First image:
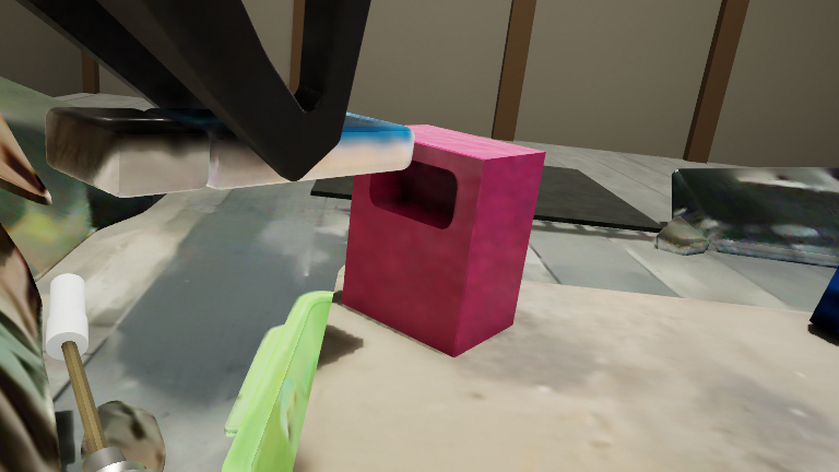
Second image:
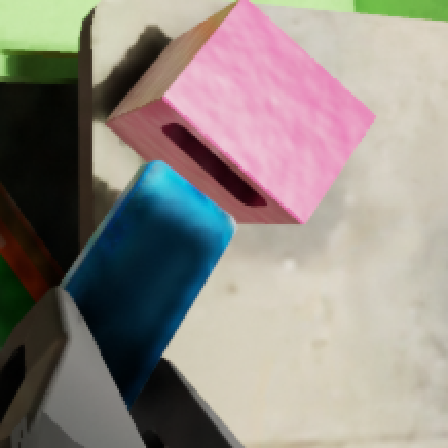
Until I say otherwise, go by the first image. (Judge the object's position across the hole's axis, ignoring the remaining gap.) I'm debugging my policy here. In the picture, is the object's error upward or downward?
Upward
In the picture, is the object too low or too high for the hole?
It's too high in the picture.
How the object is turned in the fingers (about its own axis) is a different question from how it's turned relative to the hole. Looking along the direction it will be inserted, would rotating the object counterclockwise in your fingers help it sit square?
No
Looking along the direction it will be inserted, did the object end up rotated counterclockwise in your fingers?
Yes
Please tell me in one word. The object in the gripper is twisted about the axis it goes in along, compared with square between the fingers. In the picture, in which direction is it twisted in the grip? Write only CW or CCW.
CCW
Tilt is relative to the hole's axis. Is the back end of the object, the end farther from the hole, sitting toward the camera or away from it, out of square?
Toward the camera
